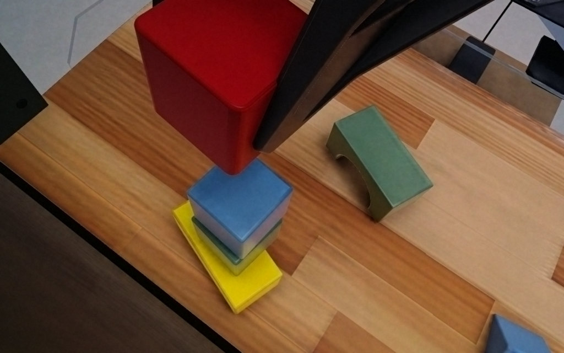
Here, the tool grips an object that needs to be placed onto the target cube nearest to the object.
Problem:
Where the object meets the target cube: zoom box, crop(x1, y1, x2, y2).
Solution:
crop(100, 0, 440, 340)
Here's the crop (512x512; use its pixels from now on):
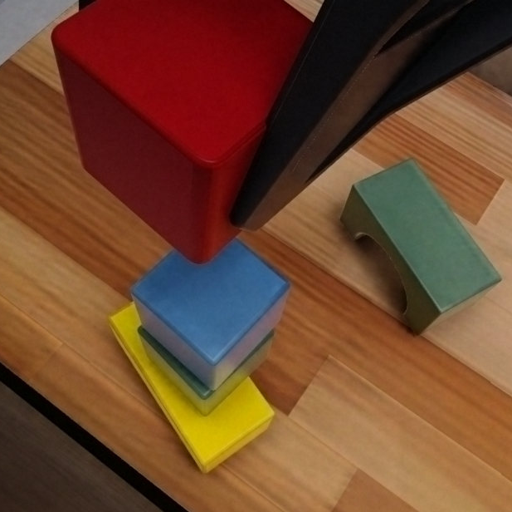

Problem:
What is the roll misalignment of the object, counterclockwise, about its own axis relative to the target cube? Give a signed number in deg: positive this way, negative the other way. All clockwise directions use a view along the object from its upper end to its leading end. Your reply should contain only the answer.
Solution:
0

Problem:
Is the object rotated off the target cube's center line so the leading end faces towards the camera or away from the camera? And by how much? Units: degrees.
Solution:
0°

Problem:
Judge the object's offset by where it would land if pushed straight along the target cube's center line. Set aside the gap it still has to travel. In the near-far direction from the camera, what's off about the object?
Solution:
It's too far from the camera.

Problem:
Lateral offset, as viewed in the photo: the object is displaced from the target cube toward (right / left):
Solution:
Left

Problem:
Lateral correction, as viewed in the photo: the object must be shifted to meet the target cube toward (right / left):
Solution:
Right

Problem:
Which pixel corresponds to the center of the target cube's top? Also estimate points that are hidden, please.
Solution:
[211, 285]

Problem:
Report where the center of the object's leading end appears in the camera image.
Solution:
[196, 165]

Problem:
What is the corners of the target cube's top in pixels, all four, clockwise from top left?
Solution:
[127, 288], [208, 213], [292, 283], [214, 366]

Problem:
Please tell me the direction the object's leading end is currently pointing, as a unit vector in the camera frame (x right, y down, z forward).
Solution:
[-0.16, 0.41, 0.90]

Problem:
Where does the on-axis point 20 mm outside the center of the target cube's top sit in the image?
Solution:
[211, 251]

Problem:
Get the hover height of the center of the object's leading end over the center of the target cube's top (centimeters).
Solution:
4.81

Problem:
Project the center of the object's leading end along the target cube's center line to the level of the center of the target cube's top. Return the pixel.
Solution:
[201, 273]
